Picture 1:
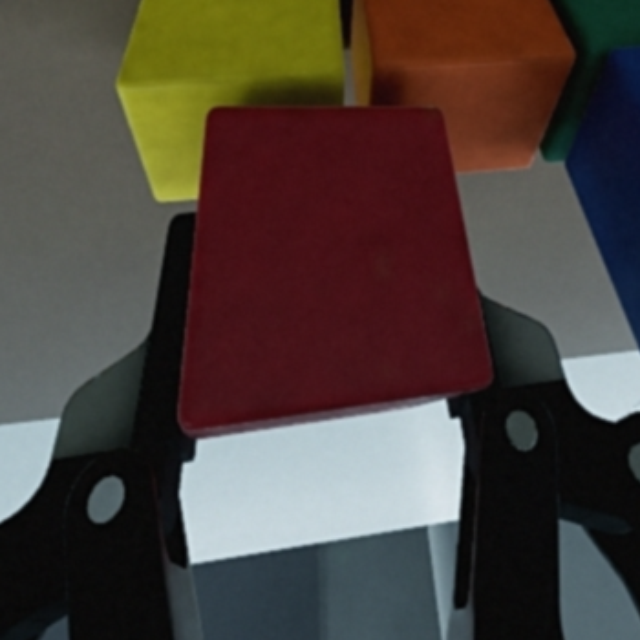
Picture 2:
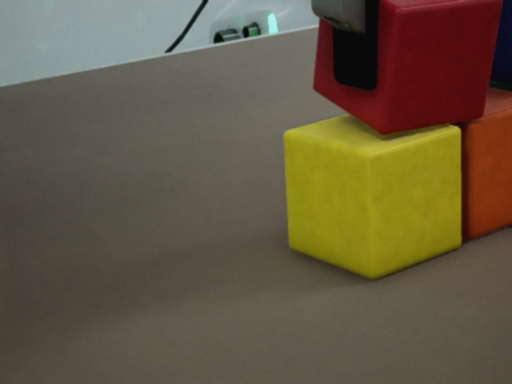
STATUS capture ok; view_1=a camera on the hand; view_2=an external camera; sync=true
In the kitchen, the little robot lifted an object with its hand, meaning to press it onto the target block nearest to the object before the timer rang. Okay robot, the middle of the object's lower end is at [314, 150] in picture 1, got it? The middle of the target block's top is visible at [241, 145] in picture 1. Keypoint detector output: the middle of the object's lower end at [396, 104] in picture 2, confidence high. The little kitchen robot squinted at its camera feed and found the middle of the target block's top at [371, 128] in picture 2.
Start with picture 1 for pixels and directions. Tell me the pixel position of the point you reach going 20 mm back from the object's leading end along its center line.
[317, 240]
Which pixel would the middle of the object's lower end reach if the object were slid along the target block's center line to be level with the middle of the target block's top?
[314, 131]
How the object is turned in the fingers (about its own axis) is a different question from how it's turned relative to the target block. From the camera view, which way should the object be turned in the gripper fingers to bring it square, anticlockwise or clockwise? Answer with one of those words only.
anticlockwise
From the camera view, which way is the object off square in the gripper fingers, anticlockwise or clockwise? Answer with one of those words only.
clockwise
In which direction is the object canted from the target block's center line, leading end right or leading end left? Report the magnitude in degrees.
1.1° left
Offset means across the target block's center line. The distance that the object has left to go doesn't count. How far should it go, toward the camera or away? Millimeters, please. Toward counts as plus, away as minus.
-4.9 mm
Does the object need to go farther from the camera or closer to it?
Farther from the camera, by 4.9 mm.
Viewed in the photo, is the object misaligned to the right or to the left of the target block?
Right
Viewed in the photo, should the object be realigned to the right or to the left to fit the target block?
Left
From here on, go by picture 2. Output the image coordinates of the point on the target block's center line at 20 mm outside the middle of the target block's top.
[369, 77]
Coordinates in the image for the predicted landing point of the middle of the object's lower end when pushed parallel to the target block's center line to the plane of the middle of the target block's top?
[396, 117]
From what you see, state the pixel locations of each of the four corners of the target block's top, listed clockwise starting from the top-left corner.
[281, 130], [373, 106], [462, 126], [369, 154]
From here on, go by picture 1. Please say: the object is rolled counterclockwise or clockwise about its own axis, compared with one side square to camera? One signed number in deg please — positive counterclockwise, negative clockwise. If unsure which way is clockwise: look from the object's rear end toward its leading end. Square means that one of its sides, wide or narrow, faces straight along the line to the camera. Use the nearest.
-9.2
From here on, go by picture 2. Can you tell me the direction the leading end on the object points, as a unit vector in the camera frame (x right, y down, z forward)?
[-0.07, 0.89, 0.44]
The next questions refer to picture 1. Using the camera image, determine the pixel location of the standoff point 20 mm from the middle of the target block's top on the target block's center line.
[235, 225]
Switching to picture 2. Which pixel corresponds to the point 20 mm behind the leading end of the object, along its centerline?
[402, 57]
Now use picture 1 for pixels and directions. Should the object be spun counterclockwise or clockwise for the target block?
Counterclockwise
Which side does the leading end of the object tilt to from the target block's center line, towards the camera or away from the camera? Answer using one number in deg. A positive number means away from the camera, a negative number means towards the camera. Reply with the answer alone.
-11.0
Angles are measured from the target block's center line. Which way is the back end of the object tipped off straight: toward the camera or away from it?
The back end is tipped away from the camera.
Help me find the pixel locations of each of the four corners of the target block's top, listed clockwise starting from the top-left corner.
[112, 86], [345, 74], [340, 189], [154, 205]
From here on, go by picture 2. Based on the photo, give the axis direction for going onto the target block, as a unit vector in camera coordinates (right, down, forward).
[0.06, 0.95, 0.31]
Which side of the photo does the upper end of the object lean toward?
The right.
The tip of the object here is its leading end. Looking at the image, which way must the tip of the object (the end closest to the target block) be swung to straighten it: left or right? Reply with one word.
right
